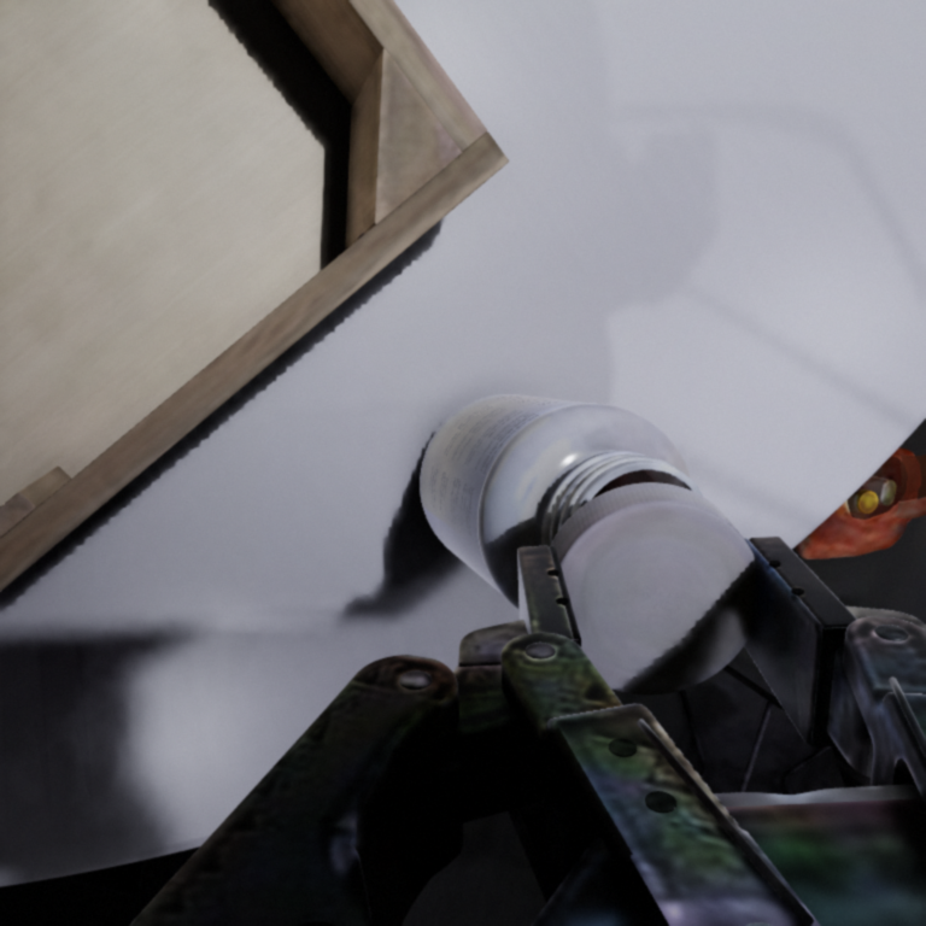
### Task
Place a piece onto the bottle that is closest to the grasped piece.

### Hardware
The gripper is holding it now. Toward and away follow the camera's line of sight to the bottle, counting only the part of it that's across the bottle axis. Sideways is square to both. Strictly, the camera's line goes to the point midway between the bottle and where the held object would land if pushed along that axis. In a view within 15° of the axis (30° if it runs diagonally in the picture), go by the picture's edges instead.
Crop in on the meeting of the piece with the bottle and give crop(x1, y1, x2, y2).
crop(420, 410, 790, 780)
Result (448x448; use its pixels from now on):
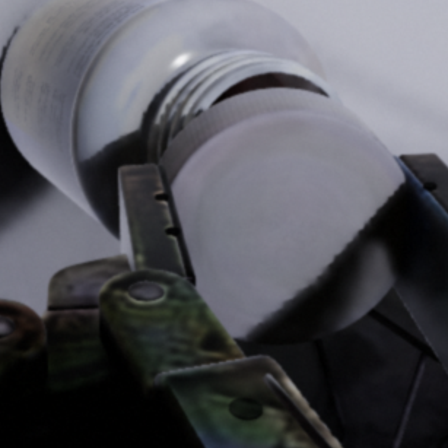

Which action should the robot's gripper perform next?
Swing the piece's rear end 15 degrees up in the image and 9 degrees away from the camera, pivoting on its leading end. Shift the piece 6.8 mm up in the image and 4.2 mm away from the camera. Then guide it straight on.

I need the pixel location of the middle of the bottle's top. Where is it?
(270, 159)

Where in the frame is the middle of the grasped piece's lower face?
(270, 204)

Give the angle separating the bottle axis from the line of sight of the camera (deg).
30 degrees

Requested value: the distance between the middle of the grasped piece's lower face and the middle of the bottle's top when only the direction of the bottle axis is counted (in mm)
13.3 mm

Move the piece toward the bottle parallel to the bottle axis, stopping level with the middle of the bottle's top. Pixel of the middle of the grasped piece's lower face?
(234, 185)

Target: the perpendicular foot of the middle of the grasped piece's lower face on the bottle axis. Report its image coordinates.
(309, 176)

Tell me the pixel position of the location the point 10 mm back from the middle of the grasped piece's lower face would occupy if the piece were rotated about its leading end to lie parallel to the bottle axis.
(301, 220)
